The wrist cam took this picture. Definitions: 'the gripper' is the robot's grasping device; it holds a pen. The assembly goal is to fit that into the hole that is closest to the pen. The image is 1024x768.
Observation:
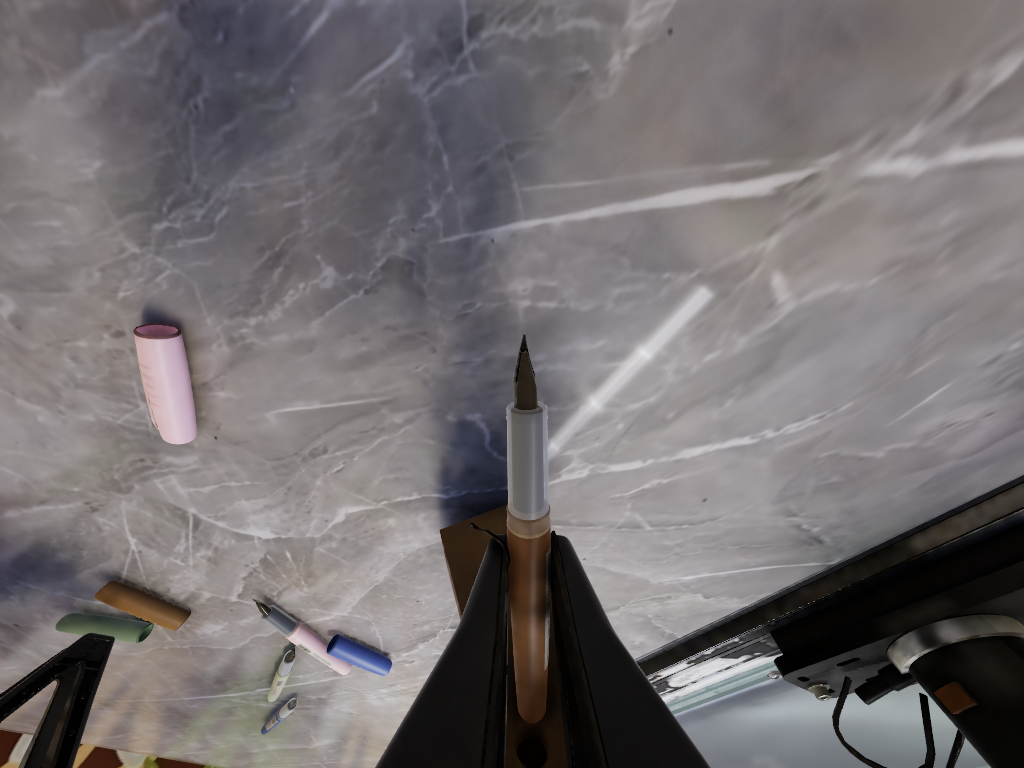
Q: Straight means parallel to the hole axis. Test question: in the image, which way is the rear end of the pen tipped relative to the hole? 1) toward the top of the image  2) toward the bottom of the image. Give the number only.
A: 1
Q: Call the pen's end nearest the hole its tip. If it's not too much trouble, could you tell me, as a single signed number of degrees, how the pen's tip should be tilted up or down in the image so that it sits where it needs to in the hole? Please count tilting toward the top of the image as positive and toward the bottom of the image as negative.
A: +12°
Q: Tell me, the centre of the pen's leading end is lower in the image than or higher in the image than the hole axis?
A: Higher
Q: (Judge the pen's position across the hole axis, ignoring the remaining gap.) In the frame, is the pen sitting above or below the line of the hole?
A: Above
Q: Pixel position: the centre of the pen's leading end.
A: (531, 707)
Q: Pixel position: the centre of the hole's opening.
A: (532, 741)
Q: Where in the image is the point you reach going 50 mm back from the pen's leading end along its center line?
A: (530, 595)
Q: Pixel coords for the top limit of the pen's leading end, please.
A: (531, 690)
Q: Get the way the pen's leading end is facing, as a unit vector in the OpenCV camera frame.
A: [0.03, 0.96, 0.28]
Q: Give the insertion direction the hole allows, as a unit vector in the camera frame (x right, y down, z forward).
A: [0.02, 0.88, 0.48]
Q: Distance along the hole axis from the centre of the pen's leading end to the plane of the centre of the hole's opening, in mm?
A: Unclear when looking along the axis: probably 0 to 12 mm. A side view would settle it.
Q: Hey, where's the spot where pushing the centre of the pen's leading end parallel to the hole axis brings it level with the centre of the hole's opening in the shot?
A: (531, 710)
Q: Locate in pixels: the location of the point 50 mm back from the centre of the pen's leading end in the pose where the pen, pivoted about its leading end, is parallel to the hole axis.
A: (533, 637)
